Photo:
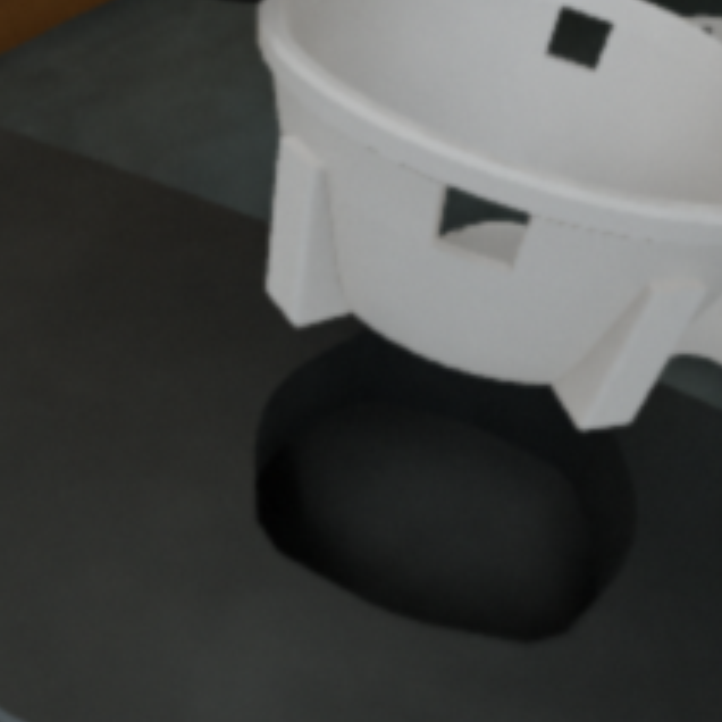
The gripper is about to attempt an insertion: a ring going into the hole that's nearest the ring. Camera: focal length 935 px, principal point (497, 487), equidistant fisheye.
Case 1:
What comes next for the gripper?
Shift the ring 2.5 mm right. Then push it straight in.
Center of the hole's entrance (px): (453, 464)
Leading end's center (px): (491, 258)
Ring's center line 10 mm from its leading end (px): (529, 143)
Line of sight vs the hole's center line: 46°
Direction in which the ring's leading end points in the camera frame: [-0.26, 0.64, 0.72]
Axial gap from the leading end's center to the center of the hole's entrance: 21.5 mm
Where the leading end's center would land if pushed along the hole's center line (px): (426, 455)
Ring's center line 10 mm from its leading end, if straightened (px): (531, 142)
